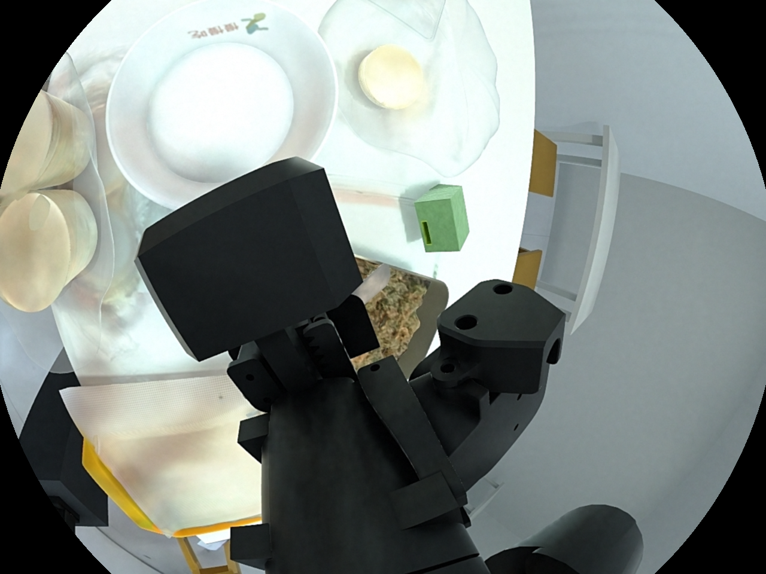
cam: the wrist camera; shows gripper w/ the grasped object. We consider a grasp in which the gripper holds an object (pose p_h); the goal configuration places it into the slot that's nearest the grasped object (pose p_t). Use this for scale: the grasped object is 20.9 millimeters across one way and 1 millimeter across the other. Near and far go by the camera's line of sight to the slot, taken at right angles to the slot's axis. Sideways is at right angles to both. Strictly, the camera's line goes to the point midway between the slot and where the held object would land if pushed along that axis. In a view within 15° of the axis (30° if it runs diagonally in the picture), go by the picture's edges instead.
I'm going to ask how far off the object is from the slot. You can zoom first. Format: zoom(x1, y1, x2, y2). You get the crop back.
zoom(330, 190, 460, 320)
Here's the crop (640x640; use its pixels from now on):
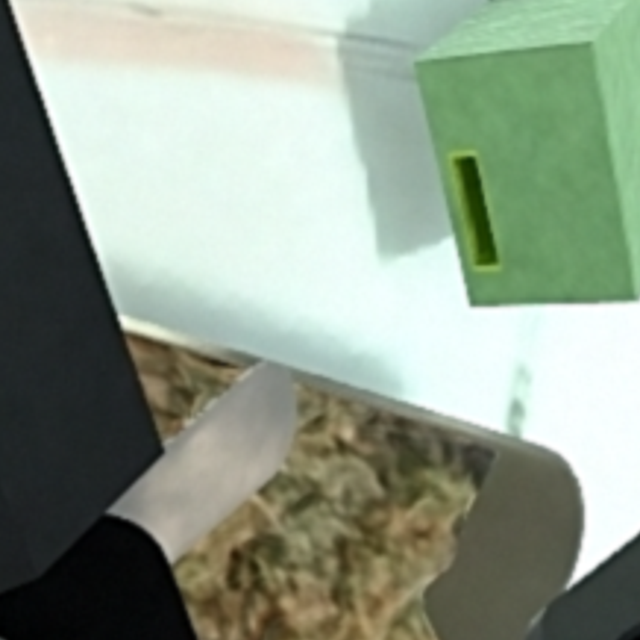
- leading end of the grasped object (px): (294, 395)
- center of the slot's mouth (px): (475, 211)
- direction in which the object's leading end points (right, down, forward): [0.55, -0.50, 0.67]
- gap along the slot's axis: 85 mm
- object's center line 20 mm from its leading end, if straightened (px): (241, 457)
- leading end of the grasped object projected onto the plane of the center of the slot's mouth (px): (459, 204)
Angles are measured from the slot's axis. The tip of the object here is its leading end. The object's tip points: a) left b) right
b
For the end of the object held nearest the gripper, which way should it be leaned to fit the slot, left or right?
right
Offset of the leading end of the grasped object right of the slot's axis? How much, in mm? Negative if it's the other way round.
-4
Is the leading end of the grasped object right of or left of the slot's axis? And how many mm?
4 mm left
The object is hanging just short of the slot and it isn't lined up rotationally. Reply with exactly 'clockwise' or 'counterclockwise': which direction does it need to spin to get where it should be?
counterclockwise
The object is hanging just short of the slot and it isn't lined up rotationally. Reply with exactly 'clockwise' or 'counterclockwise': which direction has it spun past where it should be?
clockwise
